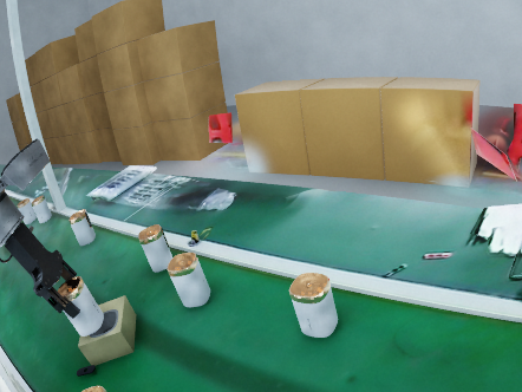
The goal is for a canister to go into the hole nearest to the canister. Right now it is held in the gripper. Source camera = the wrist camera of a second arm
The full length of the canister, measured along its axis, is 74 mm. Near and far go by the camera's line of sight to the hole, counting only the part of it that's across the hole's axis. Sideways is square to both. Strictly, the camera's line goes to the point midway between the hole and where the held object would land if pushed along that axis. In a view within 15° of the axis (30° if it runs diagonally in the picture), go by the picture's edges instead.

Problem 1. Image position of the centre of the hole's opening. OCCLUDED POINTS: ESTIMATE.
x=103, y=323
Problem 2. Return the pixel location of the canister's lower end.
x=92, y=324
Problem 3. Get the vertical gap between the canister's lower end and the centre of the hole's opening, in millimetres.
1.8 mm
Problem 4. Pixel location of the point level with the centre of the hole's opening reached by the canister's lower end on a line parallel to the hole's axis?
x=92, y=325
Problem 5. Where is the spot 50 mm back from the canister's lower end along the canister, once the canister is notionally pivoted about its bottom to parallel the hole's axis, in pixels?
x=77, y=300
